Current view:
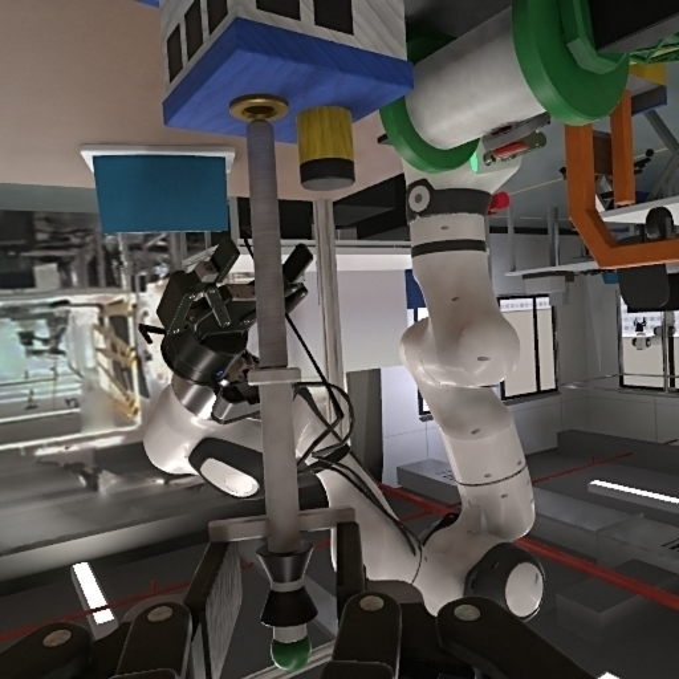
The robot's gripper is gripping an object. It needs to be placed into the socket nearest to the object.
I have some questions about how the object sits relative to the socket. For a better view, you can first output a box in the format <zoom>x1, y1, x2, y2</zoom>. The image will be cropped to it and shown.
<zoom>210, 70, 350, 210</zoom>
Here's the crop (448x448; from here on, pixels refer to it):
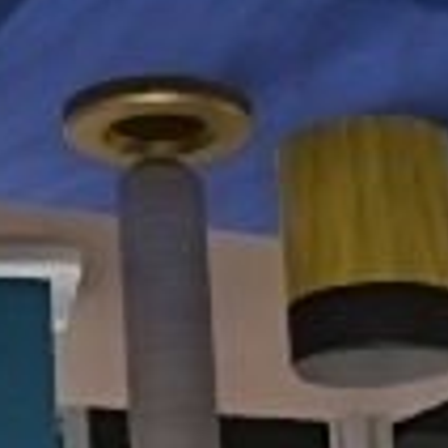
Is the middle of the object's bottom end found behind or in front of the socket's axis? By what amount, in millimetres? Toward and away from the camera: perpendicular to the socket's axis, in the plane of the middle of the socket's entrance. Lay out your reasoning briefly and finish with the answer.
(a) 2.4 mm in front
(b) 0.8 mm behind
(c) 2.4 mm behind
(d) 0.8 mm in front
Leading end at (158, 166), socket at (159, 135)
Gap along the axis ≈ 1.9 mm
Pushed straight in, it lands at (157, 145)
Its miss has a component of 9.8 px away from the viewer
Scale that way ≈ 4.06 px/mm
Offset = 9.8 / 4.06 = 2.4 mm
=> c
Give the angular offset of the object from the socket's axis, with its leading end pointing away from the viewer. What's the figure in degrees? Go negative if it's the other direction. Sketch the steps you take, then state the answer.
If it were straight, the object would be seen about 71° from end-on
It's seen about 64° from end-on
Its back end leans 71 - 64 = 7° toward the viewer, so its leading end points away from the viewer
=> 7
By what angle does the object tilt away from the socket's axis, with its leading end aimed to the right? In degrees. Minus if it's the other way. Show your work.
Leading end at (158, 166)
20 mm back along its center line: (171, 382)
If it were straight, that would be at (174, 389)
The difference has a component of 2.0 px to the left
At about 11.06 px/mm, that's 2.0 / 11.06 = 0.2 mm
Its back end leans asin(0.2 / 20) = 1° that way, so its leading end points to the right
=> 1
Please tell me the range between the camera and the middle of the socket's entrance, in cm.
17.7 cm
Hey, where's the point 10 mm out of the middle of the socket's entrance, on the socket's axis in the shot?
(167, 248)
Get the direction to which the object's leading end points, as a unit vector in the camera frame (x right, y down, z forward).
[-0.07, -0.99, 0.08]
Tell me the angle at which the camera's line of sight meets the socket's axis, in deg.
70 degrees
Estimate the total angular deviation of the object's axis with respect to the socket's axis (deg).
7 degrees
